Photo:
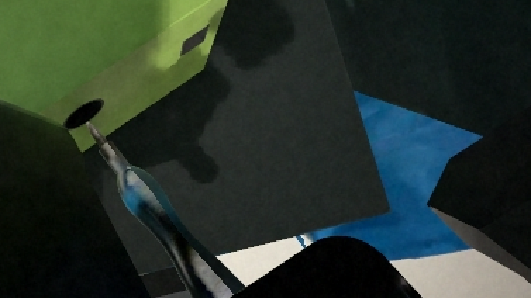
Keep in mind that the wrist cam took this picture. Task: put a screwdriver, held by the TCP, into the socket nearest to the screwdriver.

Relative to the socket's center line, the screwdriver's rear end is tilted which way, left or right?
Right
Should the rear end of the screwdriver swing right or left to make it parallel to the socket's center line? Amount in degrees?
Left, 2°
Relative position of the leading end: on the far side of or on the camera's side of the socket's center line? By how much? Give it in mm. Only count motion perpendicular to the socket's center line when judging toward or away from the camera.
Far side, 2.0 mm
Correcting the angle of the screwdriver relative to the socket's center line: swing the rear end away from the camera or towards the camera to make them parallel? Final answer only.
Towards
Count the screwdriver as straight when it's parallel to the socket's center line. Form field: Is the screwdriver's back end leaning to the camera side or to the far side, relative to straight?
The back end leans 5° to the far side.
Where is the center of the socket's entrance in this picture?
(83, 115)
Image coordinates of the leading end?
(87, 122)
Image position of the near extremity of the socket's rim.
(79, 108)
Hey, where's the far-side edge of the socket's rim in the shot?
(87, 120)
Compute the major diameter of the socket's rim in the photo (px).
44 px
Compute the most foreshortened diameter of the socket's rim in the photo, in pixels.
15 px
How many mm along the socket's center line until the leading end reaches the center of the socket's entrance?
2.7 mm
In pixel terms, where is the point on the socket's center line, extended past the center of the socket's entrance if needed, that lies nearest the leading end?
(87, 120)
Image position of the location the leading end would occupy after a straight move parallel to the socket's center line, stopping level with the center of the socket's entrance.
(83, 117)
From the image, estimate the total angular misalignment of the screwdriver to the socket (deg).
6°
